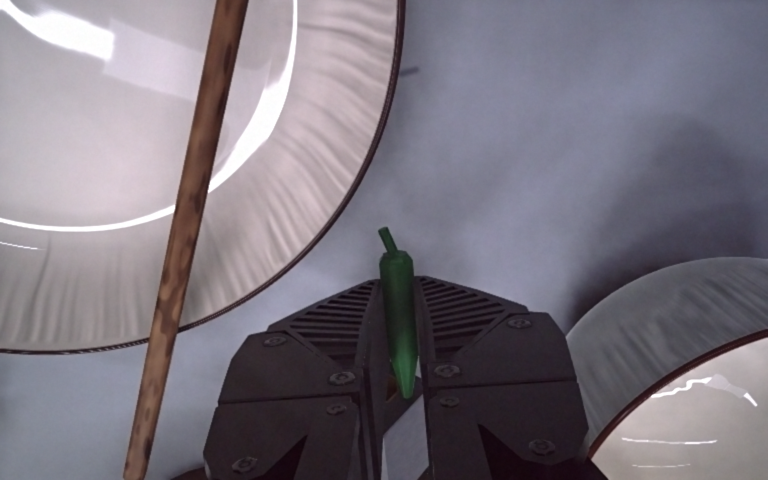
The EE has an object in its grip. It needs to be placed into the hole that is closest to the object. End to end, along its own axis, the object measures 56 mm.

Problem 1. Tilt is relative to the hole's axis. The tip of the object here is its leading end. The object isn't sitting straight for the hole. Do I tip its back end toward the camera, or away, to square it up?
Toward
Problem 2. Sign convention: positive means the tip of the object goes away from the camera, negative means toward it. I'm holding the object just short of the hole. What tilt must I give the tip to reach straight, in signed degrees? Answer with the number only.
15
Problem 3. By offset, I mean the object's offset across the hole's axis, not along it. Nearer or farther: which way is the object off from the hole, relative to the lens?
Nearer
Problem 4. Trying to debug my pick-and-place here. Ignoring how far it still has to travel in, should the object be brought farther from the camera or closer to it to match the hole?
Farther
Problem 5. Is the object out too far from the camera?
No
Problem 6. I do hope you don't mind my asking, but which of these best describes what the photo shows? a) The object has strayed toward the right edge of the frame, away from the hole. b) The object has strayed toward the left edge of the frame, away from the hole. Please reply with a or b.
a
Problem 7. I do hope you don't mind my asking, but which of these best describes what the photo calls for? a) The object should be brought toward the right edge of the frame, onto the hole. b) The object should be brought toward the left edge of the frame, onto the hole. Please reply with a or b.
b
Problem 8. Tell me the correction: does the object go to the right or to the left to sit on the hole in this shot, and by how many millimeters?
To the left, 9.3 millimeters
